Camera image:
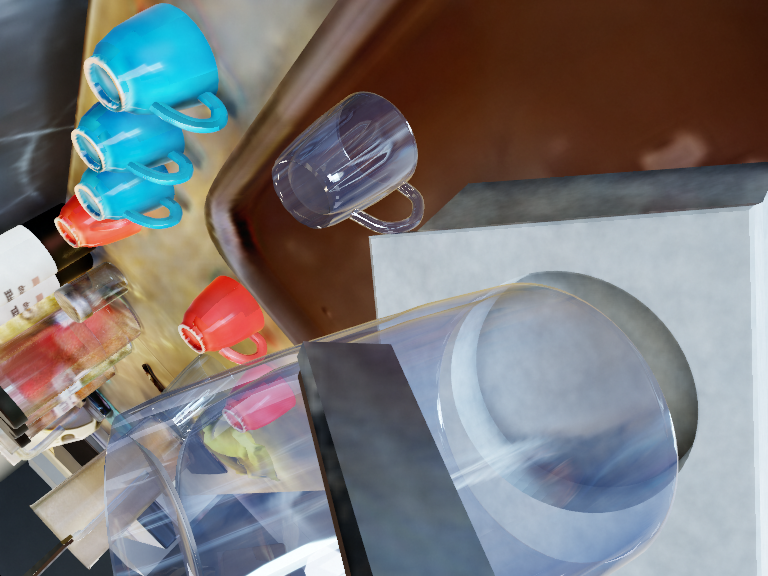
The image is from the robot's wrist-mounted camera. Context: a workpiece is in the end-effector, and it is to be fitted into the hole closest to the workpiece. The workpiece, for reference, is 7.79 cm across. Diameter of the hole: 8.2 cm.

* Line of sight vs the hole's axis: 27 degrees
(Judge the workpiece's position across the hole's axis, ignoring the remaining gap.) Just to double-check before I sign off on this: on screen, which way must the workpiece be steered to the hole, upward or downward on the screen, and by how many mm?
Downward, 3.8 mm
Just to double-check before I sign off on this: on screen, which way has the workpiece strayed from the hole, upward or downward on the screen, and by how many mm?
Upward, 3.8 mm
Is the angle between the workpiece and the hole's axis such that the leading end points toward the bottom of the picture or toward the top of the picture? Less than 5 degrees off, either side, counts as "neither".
neither
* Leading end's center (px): (536, 422)
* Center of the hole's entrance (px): (558, 393)
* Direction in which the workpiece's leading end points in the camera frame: [0.78, -0.11, 0.62]
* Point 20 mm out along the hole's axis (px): (535, 412)
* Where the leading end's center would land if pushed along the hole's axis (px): (578, 386)
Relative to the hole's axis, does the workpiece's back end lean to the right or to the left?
Left
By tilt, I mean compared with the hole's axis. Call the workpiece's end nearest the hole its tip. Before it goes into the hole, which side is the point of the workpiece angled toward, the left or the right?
It's angled toward the right.
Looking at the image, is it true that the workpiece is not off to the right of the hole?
No
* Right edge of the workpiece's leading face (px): (680, 477)
